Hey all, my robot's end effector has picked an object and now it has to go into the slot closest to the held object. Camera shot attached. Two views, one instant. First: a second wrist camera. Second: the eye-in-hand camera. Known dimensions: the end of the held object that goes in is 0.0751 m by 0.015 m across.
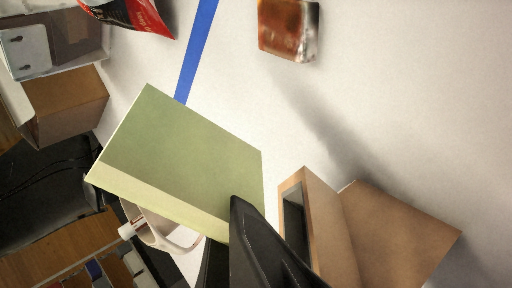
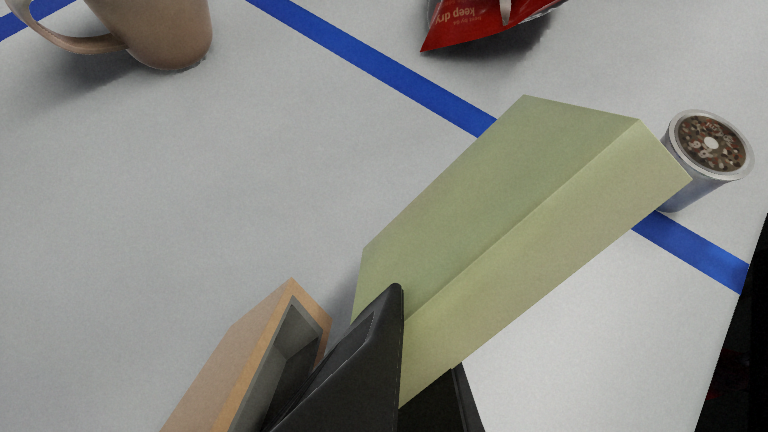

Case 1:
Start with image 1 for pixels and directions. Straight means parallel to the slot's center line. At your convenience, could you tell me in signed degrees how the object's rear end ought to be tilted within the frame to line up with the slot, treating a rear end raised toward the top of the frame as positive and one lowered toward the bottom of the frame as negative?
+5°
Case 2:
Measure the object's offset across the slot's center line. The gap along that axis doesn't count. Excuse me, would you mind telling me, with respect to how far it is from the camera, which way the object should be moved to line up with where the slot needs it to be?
Nearer the camera
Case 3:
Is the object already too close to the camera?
No
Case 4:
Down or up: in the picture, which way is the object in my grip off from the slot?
up
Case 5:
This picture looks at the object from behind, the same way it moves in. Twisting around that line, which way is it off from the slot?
Counterclockwise.
